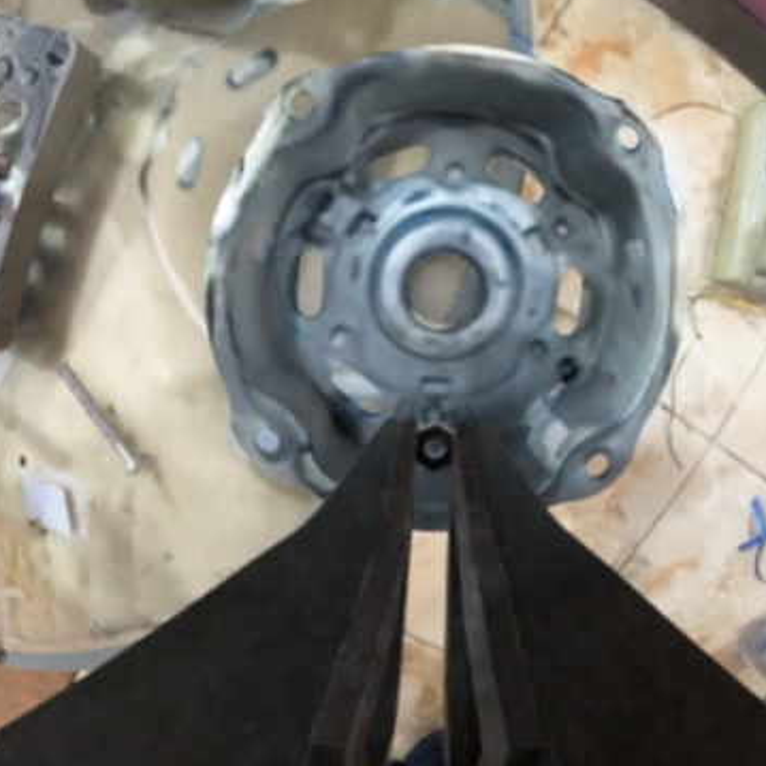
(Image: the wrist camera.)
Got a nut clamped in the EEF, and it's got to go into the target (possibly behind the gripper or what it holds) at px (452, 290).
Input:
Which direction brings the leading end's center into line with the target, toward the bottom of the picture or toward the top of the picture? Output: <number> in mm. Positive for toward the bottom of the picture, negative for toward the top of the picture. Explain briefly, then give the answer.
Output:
Leading end at [434, 442], target at [452, 290]
Gap along the axis ≈ 2.4 mm
Pushed straight in, it lands at [434, 439]
Its miss has a component of 148.8 px toward the bottom of the picture
Scale that way ≈ 5.65 px/mm
Offset = 148.8 / 5.65 = 26.3 mm
So: -26.3

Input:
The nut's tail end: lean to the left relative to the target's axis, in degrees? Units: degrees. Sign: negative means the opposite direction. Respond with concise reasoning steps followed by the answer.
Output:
Leading end at [434, 442]
10 mm back along its center line: [434, 461]
If it were straight, that would be at [438, 461]
The difference has a component of 4.1 px to the left
At about 6.4 px/mm, that's 4.1 / 6.4 = 0.6 mm
Its tail end leans asin(0.6 / 10) = 3° that way, so its leading end points to the right
So: 3
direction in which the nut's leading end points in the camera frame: [0.02, 0.03, 1.00]
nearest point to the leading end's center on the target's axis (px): [453, 291]
